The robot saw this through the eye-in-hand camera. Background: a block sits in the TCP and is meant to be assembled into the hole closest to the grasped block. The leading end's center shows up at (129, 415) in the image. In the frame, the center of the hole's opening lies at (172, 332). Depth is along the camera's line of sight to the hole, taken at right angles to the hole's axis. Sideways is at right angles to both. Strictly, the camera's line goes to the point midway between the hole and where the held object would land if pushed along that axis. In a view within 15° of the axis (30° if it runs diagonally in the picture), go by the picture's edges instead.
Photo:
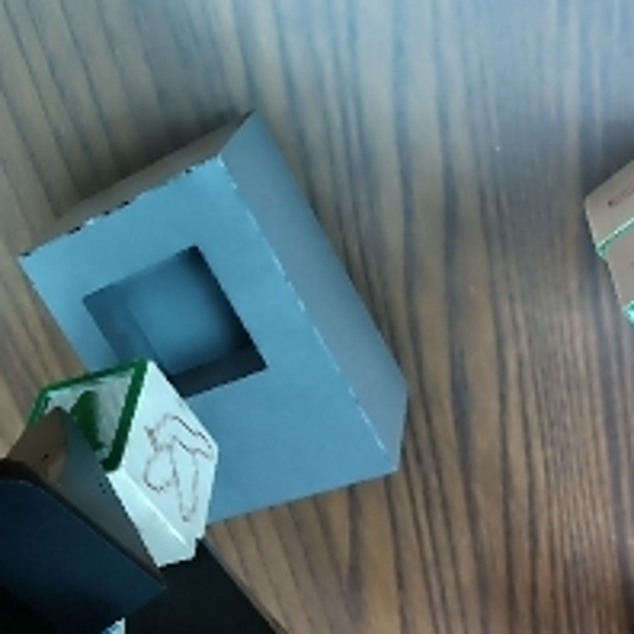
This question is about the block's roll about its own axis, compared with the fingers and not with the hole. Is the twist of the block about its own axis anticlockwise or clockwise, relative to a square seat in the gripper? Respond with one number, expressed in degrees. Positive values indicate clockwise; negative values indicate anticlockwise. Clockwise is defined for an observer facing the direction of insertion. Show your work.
Across its leading end, its midline runs from (76, 428) to (187, 401)
Square in the fingers, that would run from (84, 435) to (179, 393)
So it's rolled about 11° clockwise
=> 11

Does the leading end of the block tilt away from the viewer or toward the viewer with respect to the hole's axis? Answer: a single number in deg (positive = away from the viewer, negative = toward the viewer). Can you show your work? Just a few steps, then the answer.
Leading end at (129, 415)
10 mm back along its center line: (119, 450)
If it were straight, that would be at (114, 440)
The difference has a component of 7.6 px away from the viewer
At about 3.61 px/mm, that's 7.6 / 3.61 = 2.1 mm
Its back end leans asin(2.1 / 10) = 12° that way, so its leading end points toward the viewer
=> -12

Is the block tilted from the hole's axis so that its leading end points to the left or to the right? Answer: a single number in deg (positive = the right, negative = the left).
-12

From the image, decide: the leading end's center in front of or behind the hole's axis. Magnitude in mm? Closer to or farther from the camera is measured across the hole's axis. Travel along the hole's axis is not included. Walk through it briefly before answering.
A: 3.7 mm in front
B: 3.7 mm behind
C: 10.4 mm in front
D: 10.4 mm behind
Leading end at (129, 415), hole at (172, 332)
Gap along the axis ≈ 22.4 mm
Pushed straight in, it lands at (159, 366)
Its miss has a component of 36.2 px away from the viewer
Scale that way ≈ 3.49 px/mm
Offset = 36.2 / 3.49 = 10.4 mm
=> D

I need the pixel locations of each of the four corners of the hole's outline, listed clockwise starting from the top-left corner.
(80, 298), (196, 244), (269, 368), (150, 411)

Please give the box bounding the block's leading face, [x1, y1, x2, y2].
[39, 354, 220, 468]

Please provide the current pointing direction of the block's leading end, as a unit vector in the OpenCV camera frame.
[0.25, -0.66, 0.71]

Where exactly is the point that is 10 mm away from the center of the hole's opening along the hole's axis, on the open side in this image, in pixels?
(159, 352)

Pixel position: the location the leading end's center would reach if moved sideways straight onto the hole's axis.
(143, 379)
